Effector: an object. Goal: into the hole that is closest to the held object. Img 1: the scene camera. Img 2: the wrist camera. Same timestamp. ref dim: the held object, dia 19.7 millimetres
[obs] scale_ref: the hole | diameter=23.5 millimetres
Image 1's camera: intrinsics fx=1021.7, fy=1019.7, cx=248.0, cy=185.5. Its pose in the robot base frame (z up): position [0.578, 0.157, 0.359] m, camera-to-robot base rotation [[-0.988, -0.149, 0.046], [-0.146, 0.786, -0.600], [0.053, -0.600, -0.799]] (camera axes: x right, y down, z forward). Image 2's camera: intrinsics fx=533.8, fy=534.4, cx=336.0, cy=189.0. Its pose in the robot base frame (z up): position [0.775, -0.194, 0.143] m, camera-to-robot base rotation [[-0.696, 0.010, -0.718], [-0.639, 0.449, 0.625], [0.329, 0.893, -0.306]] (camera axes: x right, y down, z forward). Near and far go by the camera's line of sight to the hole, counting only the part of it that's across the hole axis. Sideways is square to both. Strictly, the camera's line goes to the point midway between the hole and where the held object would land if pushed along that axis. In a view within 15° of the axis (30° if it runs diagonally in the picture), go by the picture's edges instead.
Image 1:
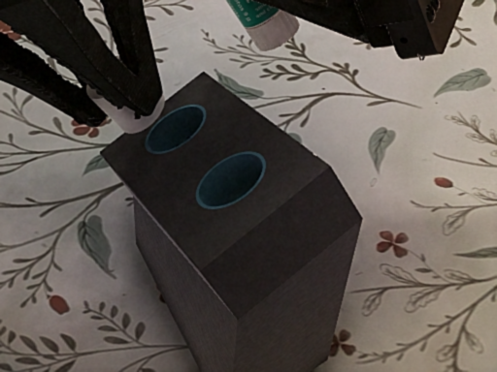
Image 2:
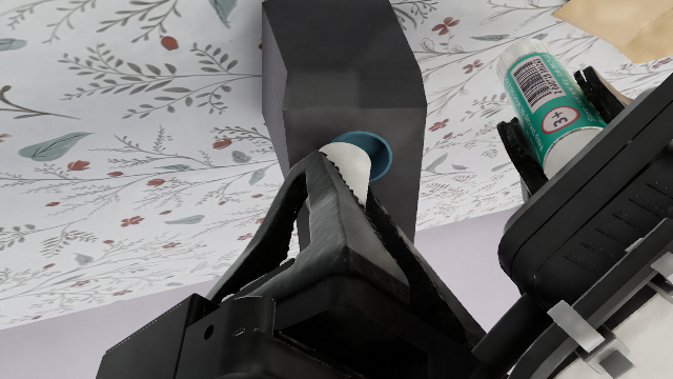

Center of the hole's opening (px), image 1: (175, 128)
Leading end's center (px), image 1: (142, 111)
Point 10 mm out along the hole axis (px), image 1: (161, 108)
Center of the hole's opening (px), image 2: (358, 158)
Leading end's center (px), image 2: (343, 161)
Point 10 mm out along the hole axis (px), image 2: (358, 176)
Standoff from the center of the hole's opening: 10.1 mm
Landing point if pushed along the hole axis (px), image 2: (343, 144)
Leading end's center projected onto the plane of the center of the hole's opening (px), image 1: (156, 131)
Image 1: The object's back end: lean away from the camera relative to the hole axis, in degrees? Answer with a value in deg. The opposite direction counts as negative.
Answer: -8
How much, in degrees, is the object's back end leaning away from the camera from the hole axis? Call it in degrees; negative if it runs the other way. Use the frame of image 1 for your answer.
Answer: -8
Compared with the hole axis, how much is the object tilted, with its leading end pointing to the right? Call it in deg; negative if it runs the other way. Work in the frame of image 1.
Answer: +6
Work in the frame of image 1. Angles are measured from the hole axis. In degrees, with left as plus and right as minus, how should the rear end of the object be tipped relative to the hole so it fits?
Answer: -6°
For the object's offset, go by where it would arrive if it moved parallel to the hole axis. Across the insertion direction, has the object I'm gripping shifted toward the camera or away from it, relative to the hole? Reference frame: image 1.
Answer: It has shifted away from the camera.
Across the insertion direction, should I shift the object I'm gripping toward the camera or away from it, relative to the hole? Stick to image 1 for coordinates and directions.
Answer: I should shift it toward the camera.
